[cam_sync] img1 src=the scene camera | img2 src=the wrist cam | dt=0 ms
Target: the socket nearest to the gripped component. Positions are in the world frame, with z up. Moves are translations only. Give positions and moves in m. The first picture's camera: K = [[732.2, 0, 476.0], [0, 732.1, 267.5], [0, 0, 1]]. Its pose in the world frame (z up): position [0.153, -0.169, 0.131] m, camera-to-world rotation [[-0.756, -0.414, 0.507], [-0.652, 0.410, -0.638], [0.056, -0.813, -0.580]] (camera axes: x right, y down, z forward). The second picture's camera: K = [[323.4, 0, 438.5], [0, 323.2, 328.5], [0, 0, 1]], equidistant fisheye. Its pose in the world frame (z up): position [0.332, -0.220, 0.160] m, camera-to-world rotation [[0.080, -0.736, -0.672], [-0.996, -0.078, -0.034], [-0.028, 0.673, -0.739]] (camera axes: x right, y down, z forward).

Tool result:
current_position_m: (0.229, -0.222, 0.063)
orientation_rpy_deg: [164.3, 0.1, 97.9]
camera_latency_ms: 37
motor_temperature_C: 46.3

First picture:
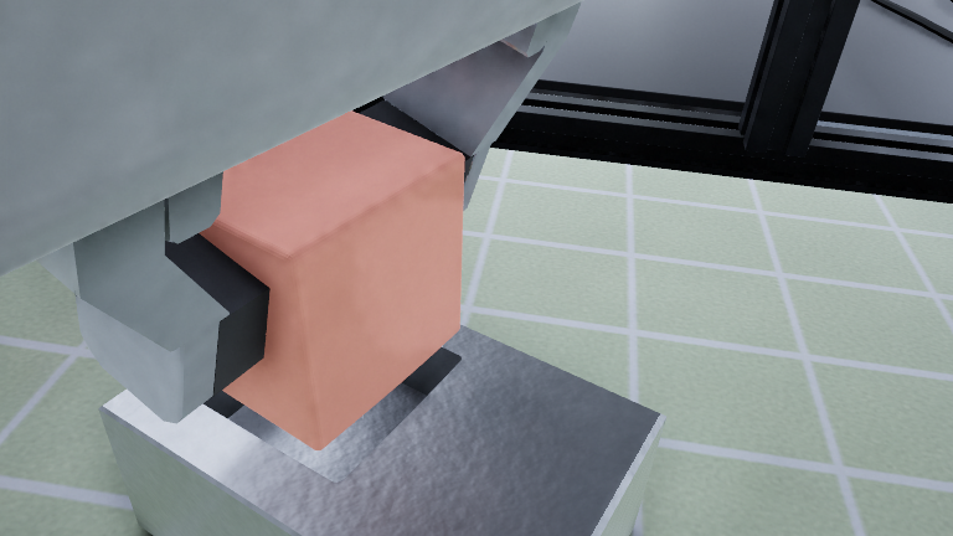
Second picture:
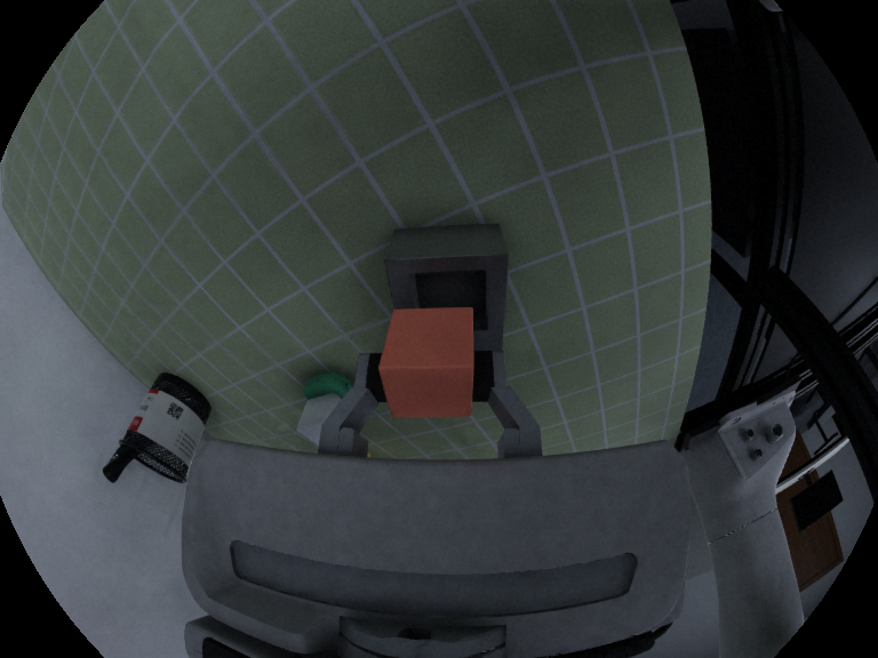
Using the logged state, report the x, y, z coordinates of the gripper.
(0.229, -0.222, 0.063)
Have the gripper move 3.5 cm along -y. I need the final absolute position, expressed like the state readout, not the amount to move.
(0.229, -0.257, 0.063)
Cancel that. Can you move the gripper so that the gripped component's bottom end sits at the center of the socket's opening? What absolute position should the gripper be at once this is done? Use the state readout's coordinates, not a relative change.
(0.236, -0.229, 0.046)
